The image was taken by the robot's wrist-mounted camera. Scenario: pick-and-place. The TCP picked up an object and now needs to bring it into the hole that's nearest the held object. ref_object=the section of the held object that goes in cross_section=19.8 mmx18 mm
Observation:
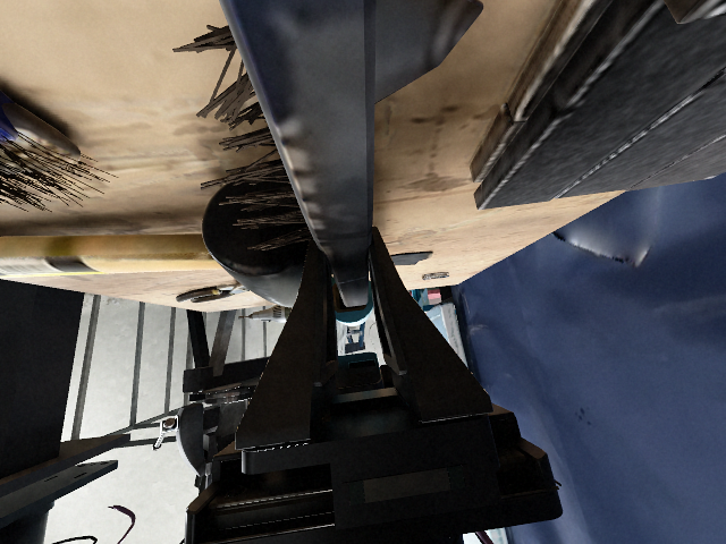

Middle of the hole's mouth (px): (349, 296)
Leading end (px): (355, 295)
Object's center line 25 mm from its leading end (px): (353, 286)
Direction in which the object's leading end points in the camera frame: [0.02, 0.35, 0.94]
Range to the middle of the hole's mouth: 21.8 cm
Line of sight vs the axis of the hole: 10°
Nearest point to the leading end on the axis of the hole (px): (348, 295)
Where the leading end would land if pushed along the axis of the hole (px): (355, 296)
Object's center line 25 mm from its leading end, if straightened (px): (354, 290)

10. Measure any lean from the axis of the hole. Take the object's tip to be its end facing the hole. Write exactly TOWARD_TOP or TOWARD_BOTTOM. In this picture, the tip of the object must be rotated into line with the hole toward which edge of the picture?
TOWARD_TOP

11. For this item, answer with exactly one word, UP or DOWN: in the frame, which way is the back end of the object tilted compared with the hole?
UP

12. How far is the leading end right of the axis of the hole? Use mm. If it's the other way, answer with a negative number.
5.5

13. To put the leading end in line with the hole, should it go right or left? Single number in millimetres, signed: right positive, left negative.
-5.5

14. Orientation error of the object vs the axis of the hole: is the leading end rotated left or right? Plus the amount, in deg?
1° right

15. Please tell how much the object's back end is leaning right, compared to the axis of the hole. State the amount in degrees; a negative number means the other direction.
-1

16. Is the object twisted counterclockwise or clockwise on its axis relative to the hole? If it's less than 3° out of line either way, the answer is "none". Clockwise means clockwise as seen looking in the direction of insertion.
none
